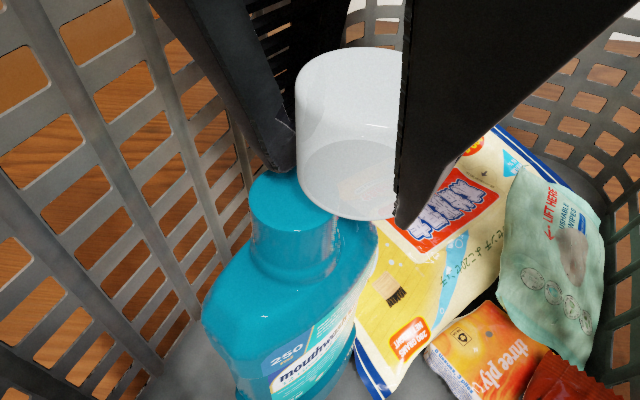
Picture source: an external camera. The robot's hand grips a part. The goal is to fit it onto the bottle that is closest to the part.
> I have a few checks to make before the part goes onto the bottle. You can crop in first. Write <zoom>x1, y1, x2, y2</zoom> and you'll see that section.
<zoom>190, 0, 550, 360</zoom>
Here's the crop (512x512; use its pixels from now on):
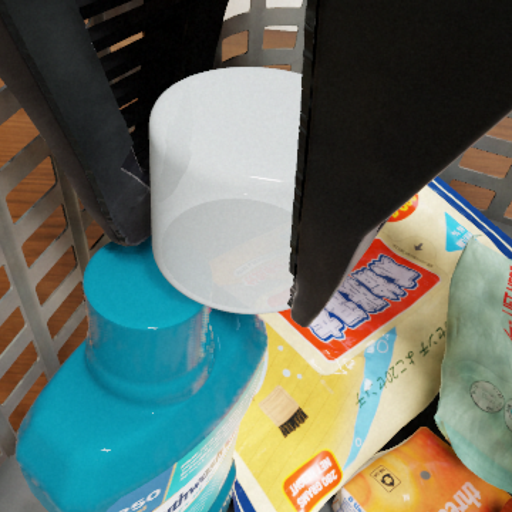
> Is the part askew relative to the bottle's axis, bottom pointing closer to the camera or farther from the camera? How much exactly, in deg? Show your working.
If it were straight, the part would be seen about 45° from end-on
It's seen about 49° from end-on
Its top leans 49 - 45 = 4° farther from the camera, so its bottom points closer to the camera
=> Closer, 4°
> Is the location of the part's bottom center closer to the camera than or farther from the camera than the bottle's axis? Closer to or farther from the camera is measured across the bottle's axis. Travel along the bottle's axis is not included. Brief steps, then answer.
Bottom at (243, 248), bottle at (148, 273)
Gap along the axis ≈ 10.6 mm
Pushed straight on, it lands at (237, 286)
Its miss has a component of 6.7 px closer to the camera
Scale that way ≈ 3.84 px/mm
Offset = 6.7 / 3.84 = 1.7 mm
=> Closer
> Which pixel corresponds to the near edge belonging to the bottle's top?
(141, 326)
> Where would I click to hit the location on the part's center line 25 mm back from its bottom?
(260, 124)
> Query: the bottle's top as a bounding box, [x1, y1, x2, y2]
[82, 228, 213, 326]
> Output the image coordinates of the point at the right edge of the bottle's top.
(213, 277)
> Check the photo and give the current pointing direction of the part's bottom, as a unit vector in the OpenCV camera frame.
[-0.03, 0.70, 0.71]
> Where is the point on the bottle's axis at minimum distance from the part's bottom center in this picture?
(147, 235)
